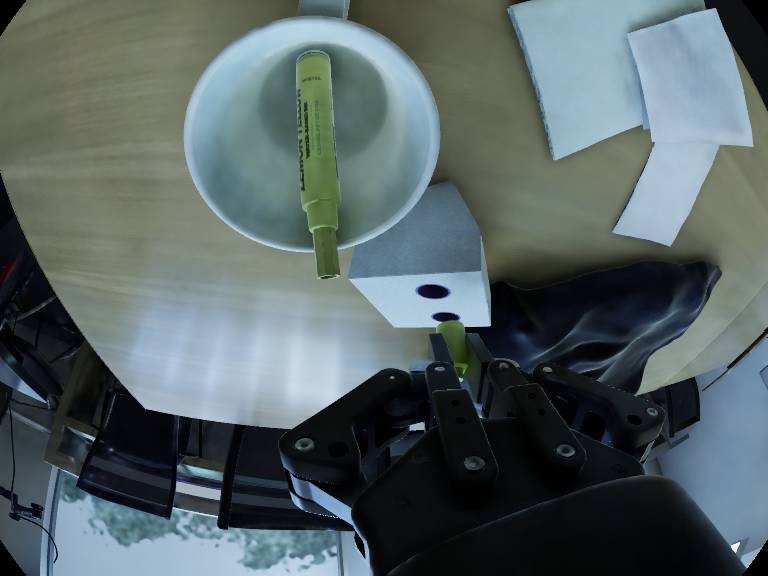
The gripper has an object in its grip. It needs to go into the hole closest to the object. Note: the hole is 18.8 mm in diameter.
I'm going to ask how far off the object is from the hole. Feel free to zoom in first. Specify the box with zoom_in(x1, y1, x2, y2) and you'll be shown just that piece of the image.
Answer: zoom_in(400, 260, 530, 390)
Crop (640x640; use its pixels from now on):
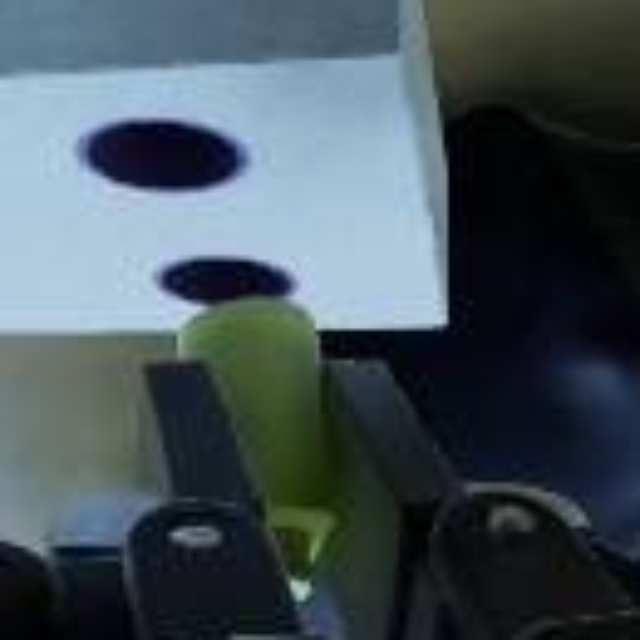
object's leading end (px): [247, 331]
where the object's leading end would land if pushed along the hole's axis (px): [256, 158]
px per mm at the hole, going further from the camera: 3.6
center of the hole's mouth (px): [162, 157]
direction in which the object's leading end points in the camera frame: [0.03, -0.80, 0.60]
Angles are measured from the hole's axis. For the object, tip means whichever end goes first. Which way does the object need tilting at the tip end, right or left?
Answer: Right
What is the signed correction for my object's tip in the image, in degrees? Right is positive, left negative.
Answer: 7°
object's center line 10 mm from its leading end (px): [254, 409]
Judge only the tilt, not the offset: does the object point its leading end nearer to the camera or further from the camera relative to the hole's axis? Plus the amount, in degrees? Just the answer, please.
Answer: further, 10 degrees
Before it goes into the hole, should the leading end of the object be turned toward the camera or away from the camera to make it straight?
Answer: toward
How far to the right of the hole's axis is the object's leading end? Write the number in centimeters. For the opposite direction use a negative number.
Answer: 1.14
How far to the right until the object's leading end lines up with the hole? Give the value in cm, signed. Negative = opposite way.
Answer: -1.14
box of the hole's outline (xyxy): [85, 122, 239, 190]
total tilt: 13 degrees
